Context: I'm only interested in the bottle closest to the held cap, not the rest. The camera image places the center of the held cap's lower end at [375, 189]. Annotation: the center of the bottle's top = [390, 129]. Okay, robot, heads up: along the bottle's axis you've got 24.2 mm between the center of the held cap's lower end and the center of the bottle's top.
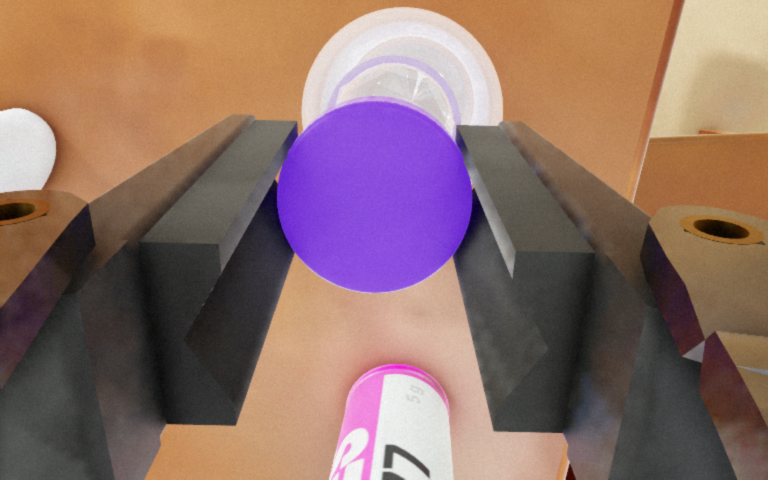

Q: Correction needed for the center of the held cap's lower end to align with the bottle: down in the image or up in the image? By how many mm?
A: Up, 8.9 mm
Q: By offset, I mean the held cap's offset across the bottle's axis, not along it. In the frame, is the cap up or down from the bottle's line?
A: It's down from the line in the frame.
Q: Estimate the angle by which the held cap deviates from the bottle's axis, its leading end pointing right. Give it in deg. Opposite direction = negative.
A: -4
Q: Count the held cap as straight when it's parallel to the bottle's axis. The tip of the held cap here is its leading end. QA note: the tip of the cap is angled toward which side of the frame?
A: Left
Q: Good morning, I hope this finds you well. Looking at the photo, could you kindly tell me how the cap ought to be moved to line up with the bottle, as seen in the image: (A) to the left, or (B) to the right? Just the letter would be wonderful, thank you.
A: B
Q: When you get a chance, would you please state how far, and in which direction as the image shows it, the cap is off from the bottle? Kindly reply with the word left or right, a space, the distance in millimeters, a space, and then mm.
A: left 1.3 mm
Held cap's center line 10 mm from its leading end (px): [374, 200]
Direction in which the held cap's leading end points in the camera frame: [0.00, -0.26, 0.97]
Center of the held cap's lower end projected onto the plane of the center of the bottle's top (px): [384, 170]
